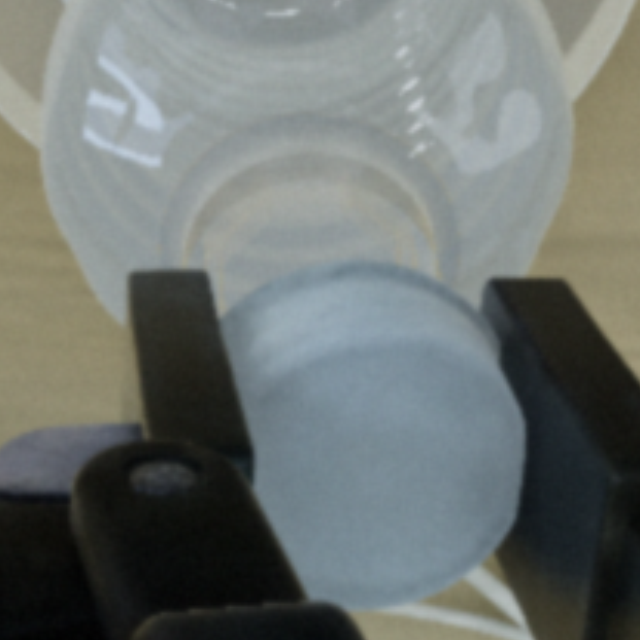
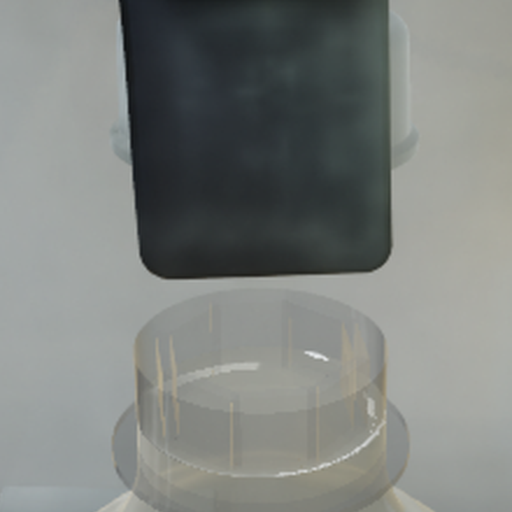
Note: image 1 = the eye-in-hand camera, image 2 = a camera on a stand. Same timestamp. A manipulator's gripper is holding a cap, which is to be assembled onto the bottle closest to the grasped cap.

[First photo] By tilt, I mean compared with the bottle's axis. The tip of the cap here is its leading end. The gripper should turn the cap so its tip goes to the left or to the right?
So the tip goes to the right.

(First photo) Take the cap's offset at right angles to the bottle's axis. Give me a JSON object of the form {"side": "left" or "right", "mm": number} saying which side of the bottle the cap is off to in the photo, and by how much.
{"side": "right", "mm": 2}

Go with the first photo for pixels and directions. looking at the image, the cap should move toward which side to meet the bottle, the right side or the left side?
the left side

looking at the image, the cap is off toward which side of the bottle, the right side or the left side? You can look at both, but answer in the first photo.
the right side

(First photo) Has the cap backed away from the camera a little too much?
Yes
